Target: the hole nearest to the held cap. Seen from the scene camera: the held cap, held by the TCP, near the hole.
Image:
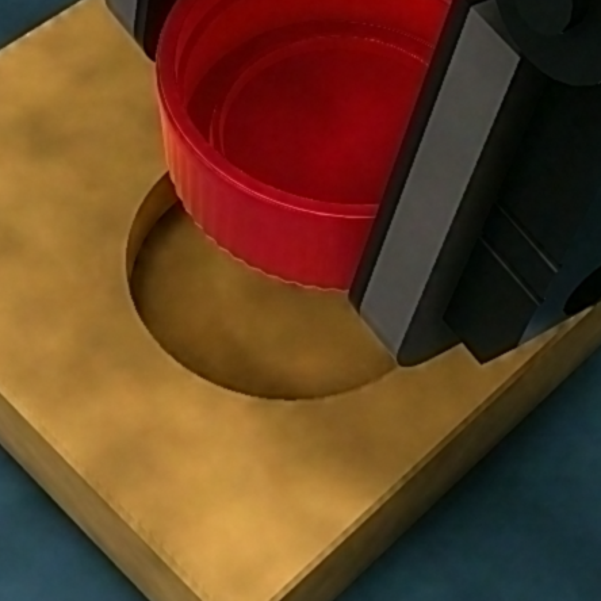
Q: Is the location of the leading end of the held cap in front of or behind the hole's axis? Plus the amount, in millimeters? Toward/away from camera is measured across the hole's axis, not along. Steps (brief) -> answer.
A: Leading end at [342, 149], hole at [289, 255]
Gap along the axis ≈ 30.2 mm
Pushed straight in, it lands at [323, 319]
Its miss has a component of 60.3 px toward the viewer
Scale that way ≈ 7.77 px/mm
Offset = 60.3 / 7.77 = 7.8 mm
=> 7.8 mm in front
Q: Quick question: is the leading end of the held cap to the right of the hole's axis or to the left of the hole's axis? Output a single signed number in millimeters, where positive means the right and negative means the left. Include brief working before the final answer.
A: Leading end at [342, 149], hole at [289, 255]
Gap along the axis ≈ 30.2 mm
Pushed straight in, it lands at [323, 319]
Its miss has a component of 39.6 px to the right
Scale that way ≈ 9.17 px/mm
Offset = 39.6 / 9.17 = 4.3 mm
=> +4.3
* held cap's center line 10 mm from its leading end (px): [349, 77]
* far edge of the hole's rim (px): [302, 129]
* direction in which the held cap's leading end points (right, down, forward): [-0.10, 0.58, 0.81]
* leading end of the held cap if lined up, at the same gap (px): [302, 80]
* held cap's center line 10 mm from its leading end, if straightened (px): [350, 79]
